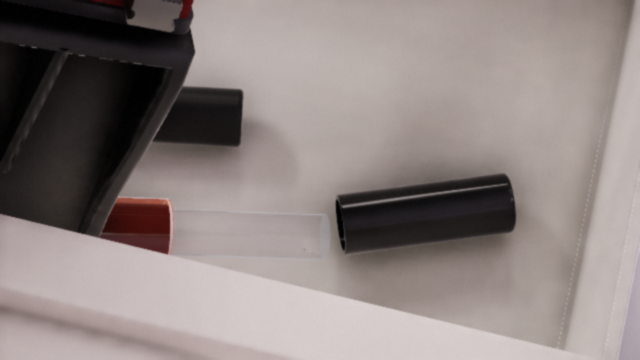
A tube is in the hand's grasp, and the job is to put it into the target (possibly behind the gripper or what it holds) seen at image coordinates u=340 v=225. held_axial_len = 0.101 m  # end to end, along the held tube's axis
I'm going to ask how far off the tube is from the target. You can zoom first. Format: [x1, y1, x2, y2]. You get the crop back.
[210, 130, 420, 340]
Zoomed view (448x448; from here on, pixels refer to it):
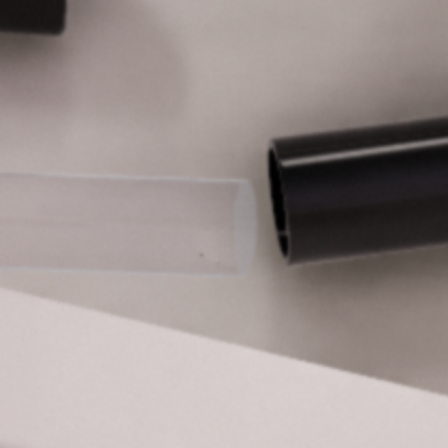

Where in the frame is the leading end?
(244, 228)

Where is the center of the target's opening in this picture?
(278, 202)

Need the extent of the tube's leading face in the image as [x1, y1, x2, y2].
[232, 180, 256, 277]

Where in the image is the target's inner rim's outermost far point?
(272, 203)

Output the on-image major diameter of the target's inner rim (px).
111

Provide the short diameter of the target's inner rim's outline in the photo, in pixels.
12

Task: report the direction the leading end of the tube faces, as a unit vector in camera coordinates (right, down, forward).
[0.97, 0.04, 0.25]

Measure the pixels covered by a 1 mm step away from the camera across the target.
1.0

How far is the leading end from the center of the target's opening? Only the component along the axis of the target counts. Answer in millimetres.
3.6 mm

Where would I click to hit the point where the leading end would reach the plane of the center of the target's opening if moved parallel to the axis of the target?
(278, 224)

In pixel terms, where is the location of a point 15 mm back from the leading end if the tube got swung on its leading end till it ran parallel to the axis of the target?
(104, 247)

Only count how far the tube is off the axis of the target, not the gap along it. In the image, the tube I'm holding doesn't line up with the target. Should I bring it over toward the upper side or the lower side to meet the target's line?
upper

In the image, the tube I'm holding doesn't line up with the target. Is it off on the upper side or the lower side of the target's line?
lower

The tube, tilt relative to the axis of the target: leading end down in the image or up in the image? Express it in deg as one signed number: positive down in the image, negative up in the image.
9

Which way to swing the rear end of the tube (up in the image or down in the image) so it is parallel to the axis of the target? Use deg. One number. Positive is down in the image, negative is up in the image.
9

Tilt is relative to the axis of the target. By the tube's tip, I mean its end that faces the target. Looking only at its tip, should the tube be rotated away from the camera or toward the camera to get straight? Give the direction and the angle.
Toward the camera, 9°

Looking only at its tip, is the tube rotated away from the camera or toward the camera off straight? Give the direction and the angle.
Away from the camera, 9°
